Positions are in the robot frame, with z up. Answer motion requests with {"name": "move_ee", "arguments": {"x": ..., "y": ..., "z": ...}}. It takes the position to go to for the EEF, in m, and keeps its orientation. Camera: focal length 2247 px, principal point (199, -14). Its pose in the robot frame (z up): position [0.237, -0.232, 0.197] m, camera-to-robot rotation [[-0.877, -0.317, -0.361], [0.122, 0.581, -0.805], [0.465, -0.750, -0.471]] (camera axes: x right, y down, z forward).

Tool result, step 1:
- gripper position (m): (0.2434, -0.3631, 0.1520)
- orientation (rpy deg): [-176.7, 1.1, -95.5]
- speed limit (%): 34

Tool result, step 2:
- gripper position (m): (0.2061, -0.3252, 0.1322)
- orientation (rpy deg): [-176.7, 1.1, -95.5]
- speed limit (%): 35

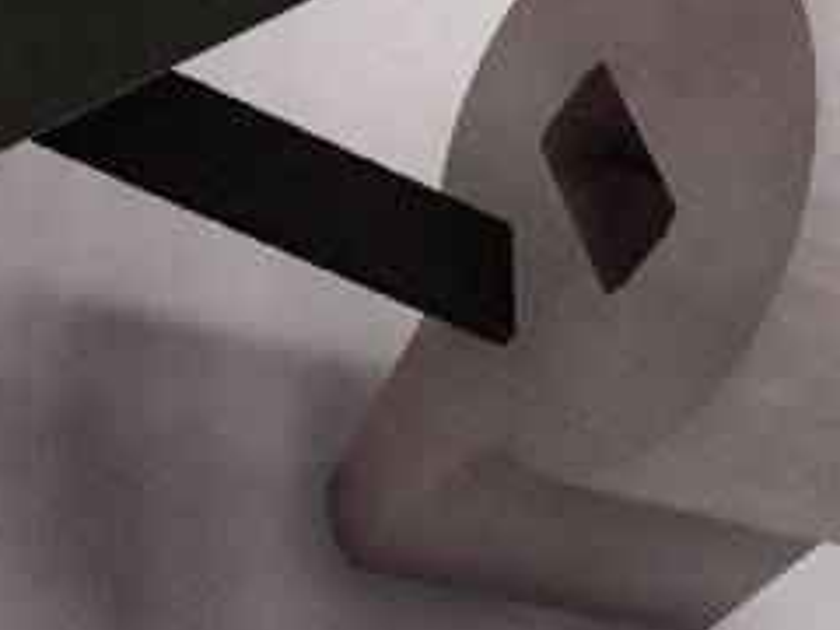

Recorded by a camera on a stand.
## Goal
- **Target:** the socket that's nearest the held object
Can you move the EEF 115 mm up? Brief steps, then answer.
Now at (0.2061, -0.3252, 0.1322)
Move by (0.0000, 0.0000, 0.1150)
x: 0.2061 + 0.0000 = 0.2061
y: -0.3252 + 0.0000 = -0.3252
z: 0.1322 + 0.1150 = 0.2472
Answer: {"name": "move_ee", "arguments": {"x": 0.2061, "y": -0.3252, "z": 0.2472}}

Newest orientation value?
[-176.7, 1.1, -95.5]

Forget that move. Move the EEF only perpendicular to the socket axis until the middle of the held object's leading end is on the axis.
{"name": "move_ee", "arguments": {"x": 0.2065, "y": -0.3302, "z": 0.1380}}

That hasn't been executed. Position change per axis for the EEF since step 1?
(-0.0373, 0.0379, -0.0198)
